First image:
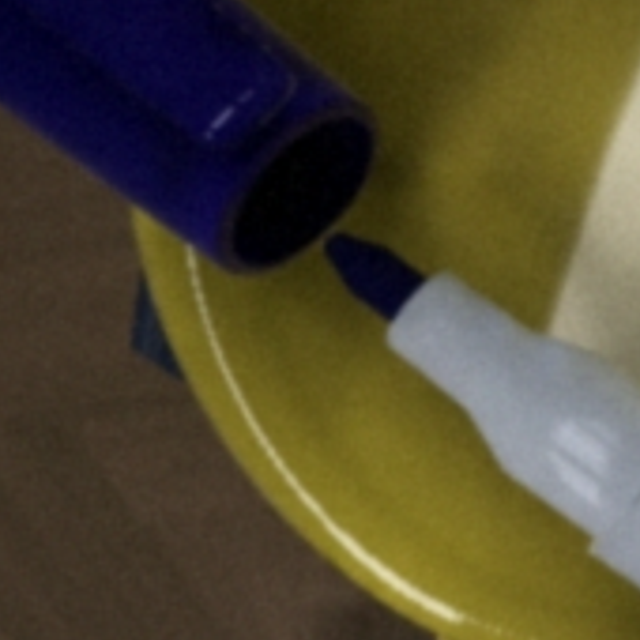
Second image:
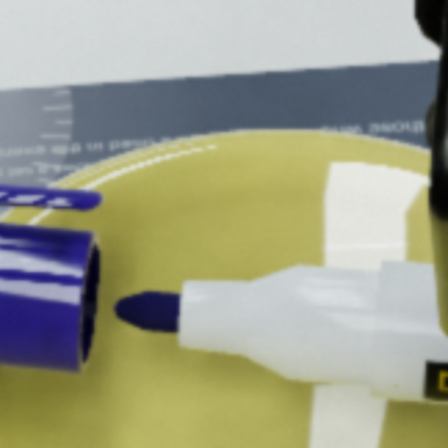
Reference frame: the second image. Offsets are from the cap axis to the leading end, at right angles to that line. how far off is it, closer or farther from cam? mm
closer, 1.6 mm
